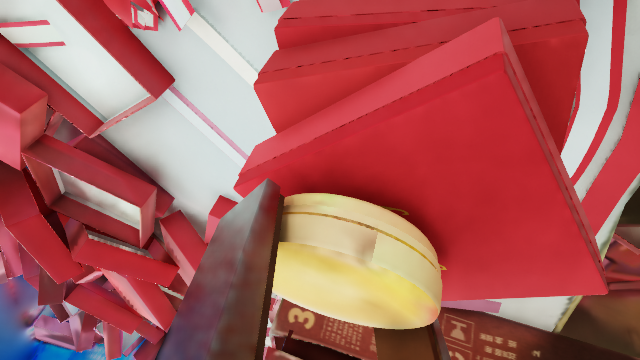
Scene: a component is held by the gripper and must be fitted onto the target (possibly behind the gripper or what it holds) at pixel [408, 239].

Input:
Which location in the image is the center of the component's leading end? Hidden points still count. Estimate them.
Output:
[346, 242]

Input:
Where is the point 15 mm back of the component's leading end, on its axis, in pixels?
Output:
[334, 286]

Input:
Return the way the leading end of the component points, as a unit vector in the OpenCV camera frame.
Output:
[0.28, -0.78, 0.56]

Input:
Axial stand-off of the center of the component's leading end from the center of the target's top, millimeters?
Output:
7.3 mm

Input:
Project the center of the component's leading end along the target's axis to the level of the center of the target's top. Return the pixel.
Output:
[351, 224]

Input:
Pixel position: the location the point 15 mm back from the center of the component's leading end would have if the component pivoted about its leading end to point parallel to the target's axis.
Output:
[335, 285]

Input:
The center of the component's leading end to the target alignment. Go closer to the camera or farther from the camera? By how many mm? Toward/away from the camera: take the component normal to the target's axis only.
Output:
Farther, 1.6 mm

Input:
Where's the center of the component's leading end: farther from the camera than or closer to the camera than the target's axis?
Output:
Closer

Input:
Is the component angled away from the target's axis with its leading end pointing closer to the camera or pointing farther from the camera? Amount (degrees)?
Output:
Closer, 5 degrees

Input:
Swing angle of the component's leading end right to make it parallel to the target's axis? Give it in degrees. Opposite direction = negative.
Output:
-1
